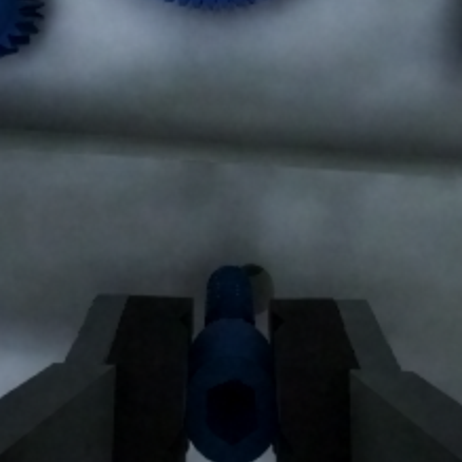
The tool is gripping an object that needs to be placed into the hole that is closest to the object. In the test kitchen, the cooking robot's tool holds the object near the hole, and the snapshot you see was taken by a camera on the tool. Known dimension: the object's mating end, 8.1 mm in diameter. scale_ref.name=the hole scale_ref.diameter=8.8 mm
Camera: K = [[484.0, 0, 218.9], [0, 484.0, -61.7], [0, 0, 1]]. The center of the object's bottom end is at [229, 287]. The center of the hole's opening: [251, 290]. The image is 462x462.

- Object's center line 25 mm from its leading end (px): [231, 394]
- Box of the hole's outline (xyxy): [228, 265, 273, 315]
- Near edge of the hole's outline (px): [250, 265]
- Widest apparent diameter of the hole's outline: 50 px
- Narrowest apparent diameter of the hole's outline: 45 px
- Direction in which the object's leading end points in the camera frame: [0.01, 0.15, 0.99]
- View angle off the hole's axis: 28°
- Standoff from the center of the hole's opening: 6.2 mm
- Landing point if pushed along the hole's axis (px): [229, 269]
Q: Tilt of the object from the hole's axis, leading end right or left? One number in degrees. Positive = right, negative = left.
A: -1
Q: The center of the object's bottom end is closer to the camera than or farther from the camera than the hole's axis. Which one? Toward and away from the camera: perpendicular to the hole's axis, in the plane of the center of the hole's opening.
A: Closer
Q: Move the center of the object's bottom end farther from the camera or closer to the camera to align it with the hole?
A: Farther
